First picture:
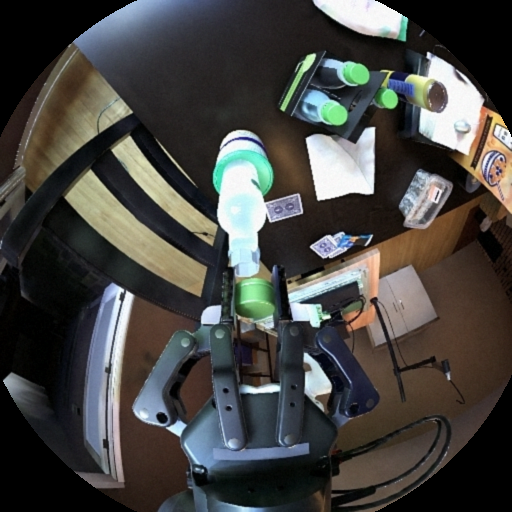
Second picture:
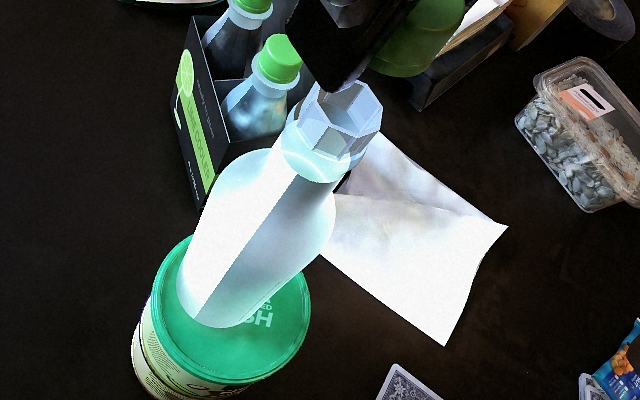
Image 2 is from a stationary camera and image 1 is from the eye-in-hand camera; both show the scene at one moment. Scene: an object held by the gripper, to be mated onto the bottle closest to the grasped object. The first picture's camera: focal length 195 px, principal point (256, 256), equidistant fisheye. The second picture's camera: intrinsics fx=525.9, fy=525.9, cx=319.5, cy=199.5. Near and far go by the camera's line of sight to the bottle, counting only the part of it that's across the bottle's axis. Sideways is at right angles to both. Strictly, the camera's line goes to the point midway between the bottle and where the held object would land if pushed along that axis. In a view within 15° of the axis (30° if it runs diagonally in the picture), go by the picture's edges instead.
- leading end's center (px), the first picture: (254, 289)
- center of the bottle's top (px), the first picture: (245, 269)
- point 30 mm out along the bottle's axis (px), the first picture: (247, 305)
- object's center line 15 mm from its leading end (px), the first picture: (254, 309)
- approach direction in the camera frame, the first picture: [-0.09, -0.77, 0.64]
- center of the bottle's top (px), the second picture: (348, 104)
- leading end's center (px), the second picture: (385, 33)
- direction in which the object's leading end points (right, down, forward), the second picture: [-0.33, 0.43, 0.84]
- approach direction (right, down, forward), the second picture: [-0.38, 0.45, 0.81]
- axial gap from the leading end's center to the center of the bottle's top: 20.9 mm
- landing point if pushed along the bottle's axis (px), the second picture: (350, 85)
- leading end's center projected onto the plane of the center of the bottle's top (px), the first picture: (251, 264)
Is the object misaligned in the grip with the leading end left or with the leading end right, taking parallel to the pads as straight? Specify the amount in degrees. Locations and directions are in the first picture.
right, 0.7°
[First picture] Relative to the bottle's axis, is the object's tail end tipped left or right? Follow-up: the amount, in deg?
left, 3.3°
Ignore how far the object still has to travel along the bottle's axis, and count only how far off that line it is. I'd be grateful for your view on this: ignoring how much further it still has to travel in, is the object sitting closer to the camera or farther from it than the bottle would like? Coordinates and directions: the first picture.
closer
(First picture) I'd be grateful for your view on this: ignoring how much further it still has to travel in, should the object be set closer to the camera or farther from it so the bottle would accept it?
farther
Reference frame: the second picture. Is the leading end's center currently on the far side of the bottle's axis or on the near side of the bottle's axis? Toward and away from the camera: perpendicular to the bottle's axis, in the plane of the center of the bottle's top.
far side
